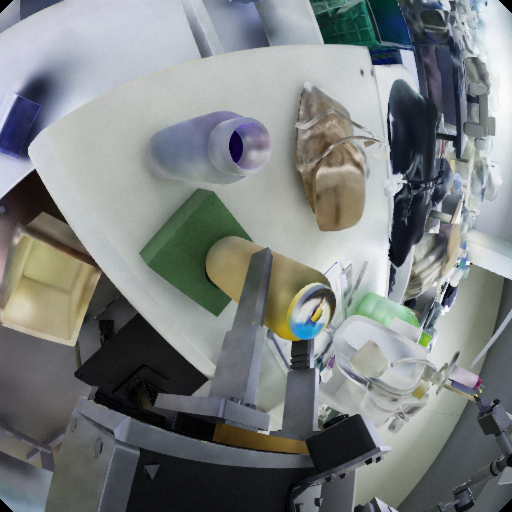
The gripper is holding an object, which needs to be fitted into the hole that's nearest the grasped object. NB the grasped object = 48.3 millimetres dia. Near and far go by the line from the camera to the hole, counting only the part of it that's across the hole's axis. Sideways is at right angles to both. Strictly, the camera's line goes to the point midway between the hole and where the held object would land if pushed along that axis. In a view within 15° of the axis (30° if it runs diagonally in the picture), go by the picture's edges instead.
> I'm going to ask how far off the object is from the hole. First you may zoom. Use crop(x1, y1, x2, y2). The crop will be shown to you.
crop(170, 140, 400, 370)
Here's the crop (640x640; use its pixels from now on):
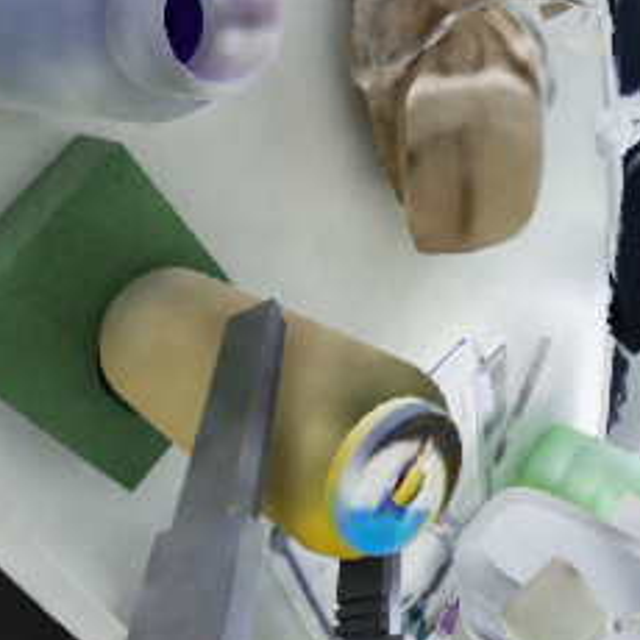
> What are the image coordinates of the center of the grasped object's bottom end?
(164, 337)
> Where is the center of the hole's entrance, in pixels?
(160, 348)
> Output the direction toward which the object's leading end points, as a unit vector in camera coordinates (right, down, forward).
[-0.51, -0.24, 0.83]
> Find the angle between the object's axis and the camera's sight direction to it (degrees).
29.1°
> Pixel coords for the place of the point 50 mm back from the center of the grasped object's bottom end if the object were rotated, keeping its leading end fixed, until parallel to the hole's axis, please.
(260, 398)
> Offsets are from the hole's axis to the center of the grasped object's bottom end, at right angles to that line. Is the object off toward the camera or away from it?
toward
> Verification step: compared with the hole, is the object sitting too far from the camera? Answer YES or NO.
NO
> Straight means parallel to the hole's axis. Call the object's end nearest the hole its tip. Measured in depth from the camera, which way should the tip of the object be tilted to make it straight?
Toward the camera
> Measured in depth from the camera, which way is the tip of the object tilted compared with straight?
Away from the camera
